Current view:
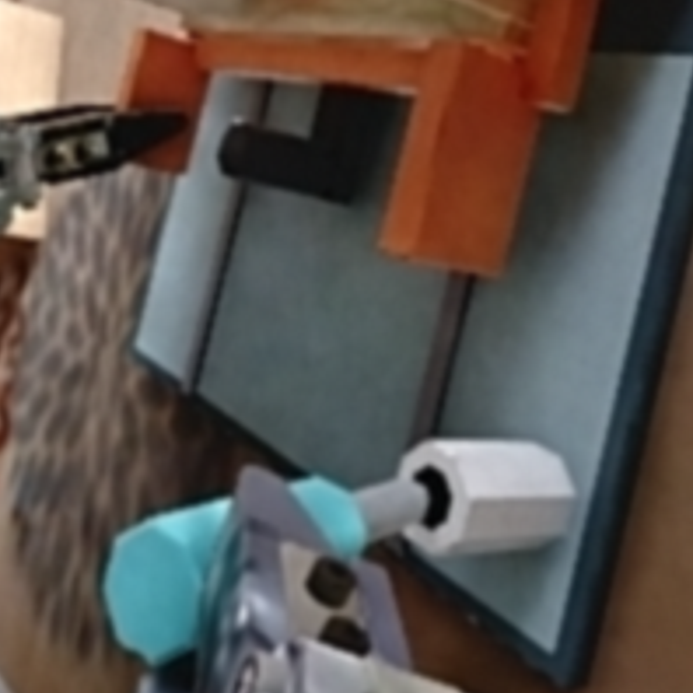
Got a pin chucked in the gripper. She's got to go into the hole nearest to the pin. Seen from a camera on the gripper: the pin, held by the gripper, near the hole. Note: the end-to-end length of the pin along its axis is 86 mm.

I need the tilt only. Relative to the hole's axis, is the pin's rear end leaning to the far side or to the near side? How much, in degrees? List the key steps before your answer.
If it were straight, the pin would be seen about 46° from end-on
It's seen about 26° from end-on
Its rear end leans 46 - 26 = 20° to the near side, so its leading end points to the far side
Answer: Near side, 20°
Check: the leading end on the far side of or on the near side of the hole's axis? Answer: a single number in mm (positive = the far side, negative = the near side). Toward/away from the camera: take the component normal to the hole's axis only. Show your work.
Leading end at (418, 498), hole at (429, 497)
Gap along the axis ≈ 5.2 mm
Pushed straight in, it lands at (435, 497)
Its miss has a component of 5.4 px to the near side
Scale that way ≈ 3.22 px/mm
Offset = 5.4 / 3.22 = 1.7 mm
Answer: -1.7
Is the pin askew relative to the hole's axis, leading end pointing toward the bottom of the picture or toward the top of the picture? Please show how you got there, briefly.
Leading end at (418, 498)
50 mm back along its center line: (293, 541)
If it were straight, that would be at (220, 503)
The difference has a component of 39.1 px toward the bottom of the picture
At about 6.16 px/mm, that's 39.1 / 6.16 = 6.3 mm
Its rear end leans asin(6.3 / 50) = 7° that way, so its leading end points toward the top of the picture
Answer: Up
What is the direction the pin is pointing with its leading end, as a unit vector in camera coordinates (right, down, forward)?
[0.50, 0.18, 0.85]
